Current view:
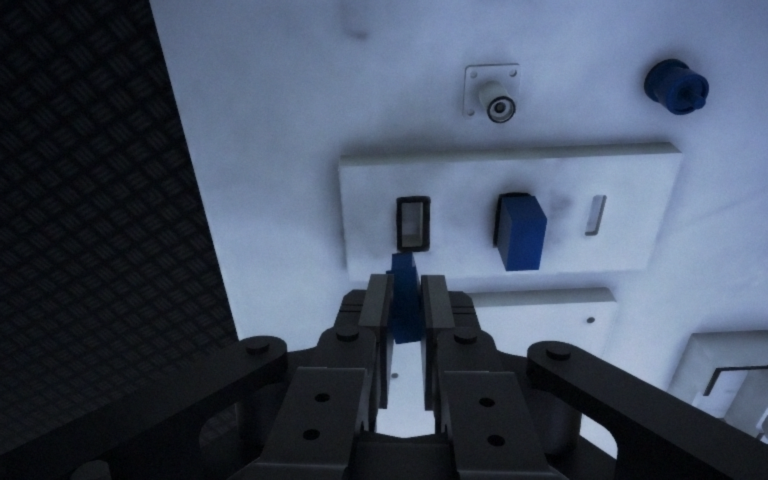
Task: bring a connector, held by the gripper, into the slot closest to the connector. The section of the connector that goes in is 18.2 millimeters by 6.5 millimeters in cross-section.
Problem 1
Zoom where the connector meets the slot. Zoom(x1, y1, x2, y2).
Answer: zoom(290, 160, 480, 350)
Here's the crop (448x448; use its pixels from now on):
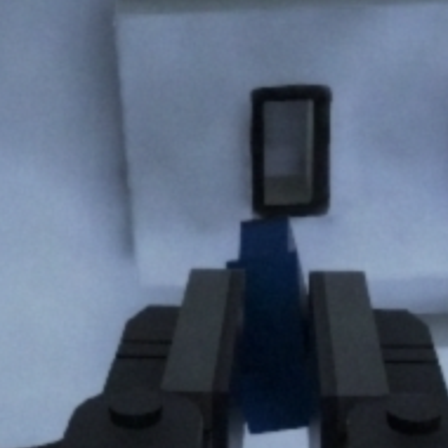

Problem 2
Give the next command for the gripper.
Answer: Swing the connector's back end 4° right, pivoting on its leading end. Roll it 11° clockwise, as seen from its back end. Move the connector 3.6 mm right and 2.6 mm toward the camera. Then guide it straight in.

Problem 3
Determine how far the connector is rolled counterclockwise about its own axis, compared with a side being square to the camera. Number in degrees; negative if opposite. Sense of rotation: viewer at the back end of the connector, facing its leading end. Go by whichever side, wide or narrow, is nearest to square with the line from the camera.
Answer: 12

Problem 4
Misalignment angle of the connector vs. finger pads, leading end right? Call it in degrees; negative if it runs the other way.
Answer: 0

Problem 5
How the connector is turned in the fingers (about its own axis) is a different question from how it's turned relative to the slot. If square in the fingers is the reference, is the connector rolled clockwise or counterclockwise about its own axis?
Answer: Counterclockwise

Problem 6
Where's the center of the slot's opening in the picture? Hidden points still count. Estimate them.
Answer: (288, 155)

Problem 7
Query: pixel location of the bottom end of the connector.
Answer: (277, 270)

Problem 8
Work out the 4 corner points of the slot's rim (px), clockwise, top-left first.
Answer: (262, 101), (314, 99), (312, 205), (264, 208)

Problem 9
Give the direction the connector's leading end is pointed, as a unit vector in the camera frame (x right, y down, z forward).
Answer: [0.04, -0.56, 0.83]

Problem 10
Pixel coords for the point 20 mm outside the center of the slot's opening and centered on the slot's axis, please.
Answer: (299, 234)

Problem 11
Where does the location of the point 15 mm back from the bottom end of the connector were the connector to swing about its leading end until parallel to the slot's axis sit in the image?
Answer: (286, 344)

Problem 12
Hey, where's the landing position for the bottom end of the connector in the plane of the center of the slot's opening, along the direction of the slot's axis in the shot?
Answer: (266, 172)

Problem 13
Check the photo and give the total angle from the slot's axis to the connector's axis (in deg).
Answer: 5
